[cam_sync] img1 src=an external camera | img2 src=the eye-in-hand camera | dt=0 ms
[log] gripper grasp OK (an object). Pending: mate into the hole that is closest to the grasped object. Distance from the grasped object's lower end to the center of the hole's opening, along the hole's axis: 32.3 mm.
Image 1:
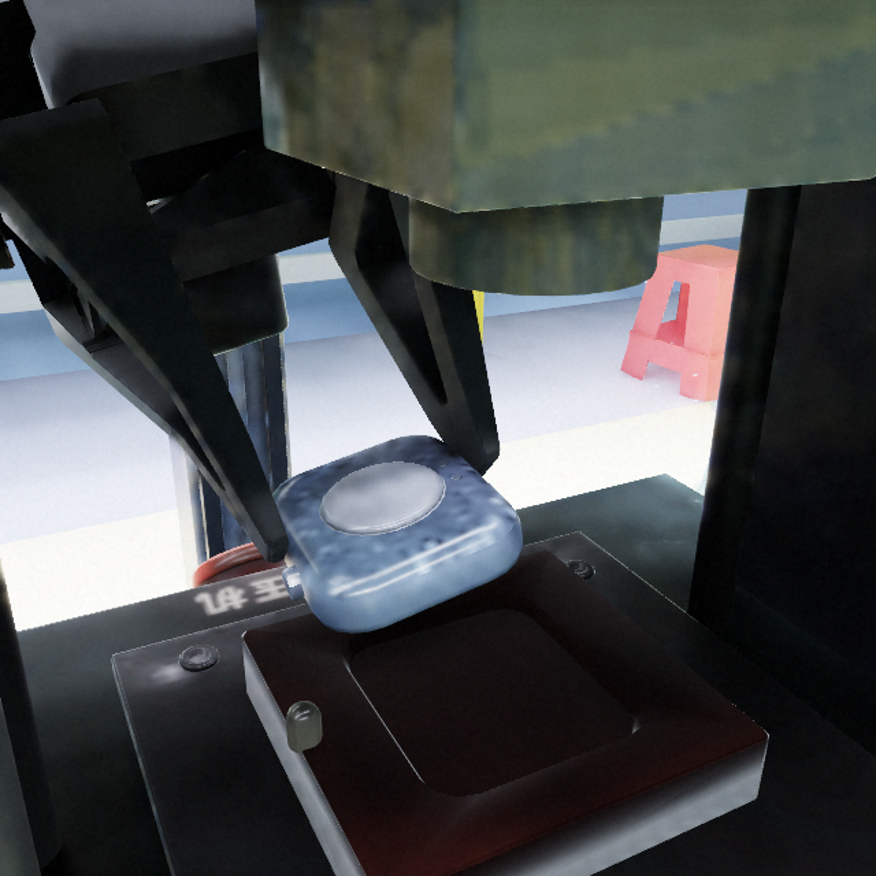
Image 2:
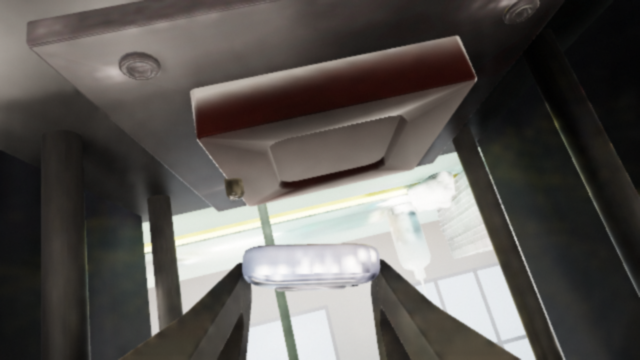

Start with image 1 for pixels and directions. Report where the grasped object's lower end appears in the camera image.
[393, 543]
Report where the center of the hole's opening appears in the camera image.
[486, 679]
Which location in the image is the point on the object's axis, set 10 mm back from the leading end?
[382, 498]
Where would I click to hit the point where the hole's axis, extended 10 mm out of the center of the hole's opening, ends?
[487, 638]
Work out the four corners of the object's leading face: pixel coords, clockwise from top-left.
[265, 525], [437, 459], [542, 563], [334, 654]
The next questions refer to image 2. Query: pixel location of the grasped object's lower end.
[310, 253]
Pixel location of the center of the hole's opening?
[336, 158]
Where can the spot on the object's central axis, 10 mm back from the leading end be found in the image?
[310, 285]
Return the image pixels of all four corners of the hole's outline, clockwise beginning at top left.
[261, 143], [414, 110], [386, 168], [280, 192]
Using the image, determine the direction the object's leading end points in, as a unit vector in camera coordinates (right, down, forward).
[-0.03, -0.95, 0.31]
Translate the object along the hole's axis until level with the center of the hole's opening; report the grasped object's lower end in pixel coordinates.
[289, 161]
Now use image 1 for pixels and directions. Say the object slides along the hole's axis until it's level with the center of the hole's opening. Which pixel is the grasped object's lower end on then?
[395, 683]
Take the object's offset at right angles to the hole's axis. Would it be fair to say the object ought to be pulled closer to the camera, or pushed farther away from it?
pushed
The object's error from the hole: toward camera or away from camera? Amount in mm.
Toward camera, 1.8 mm.
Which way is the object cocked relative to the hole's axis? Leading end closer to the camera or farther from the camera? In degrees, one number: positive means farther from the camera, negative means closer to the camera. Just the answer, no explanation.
6
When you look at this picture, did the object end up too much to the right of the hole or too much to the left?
left
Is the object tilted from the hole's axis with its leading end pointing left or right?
Right
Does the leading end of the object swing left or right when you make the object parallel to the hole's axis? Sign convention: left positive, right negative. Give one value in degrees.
10
